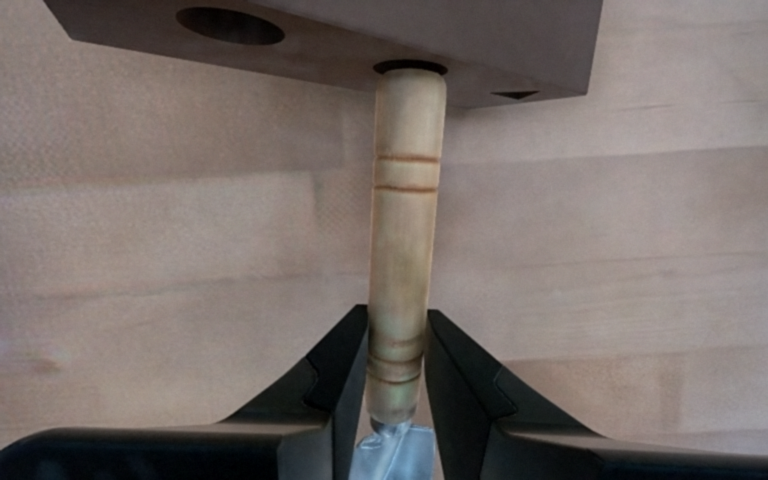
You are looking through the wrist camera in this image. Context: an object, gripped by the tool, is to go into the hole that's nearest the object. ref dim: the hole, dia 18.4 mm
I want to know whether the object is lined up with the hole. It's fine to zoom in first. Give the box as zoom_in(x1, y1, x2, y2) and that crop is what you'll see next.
zoom_in(240, 0, 570, 330)
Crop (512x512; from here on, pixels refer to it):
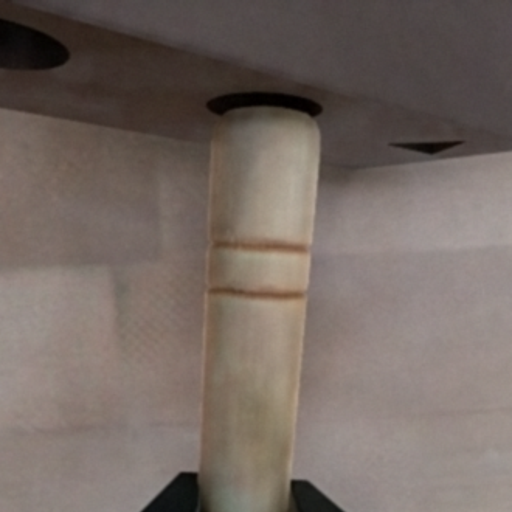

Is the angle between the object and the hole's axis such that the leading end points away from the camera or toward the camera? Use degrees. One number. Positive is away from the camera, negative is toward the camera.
-2

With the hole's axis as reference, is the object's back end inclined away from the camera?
yes

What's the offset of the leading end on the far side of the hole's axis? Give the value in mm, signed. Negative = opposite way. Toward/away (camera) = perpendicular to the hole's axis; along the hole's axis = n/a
0

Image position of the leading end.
(267, 112)

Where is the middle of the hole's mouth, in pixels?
(263, 108)

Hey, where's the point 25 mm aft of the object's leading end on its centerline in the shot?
(257, 273)

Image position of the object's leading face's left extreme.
(218, 110)

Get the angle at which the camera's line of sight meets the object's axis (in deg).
79

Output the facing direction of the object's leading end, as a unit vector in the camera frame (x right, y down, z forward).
[0.04, -0.97, -0.25]

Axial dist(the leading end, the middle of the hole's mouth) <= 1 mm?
yes

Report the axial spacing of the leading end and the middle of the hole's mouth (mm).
0

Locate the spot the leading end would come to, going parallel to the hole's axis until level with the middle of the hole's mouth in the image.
(267, 108)
